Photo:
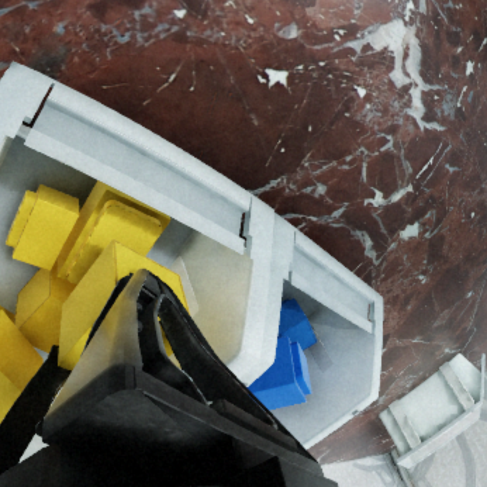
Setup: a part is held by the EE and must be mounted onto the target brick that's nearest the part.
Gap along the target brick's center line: 17.1 mm
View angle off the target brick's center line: 35°
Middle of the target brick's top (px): (113, 254)
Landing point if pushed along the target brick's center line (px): (114, 265)
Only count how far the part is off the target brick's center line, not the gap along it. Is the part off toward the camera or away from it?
away
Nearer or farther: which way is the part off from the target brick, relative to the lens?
Farther
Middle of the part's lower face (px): (119, 290)
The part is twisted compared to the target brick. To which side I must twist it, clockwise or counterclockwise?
Counterclockwise
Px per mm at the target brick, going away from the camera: 1.9
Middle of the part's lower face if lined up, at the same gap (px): (117, 279)
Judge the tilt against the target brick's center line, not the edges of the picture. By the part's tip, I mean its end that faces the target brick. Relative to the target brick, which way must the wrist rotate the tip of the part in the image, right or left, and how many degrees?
Left, 4 degrees
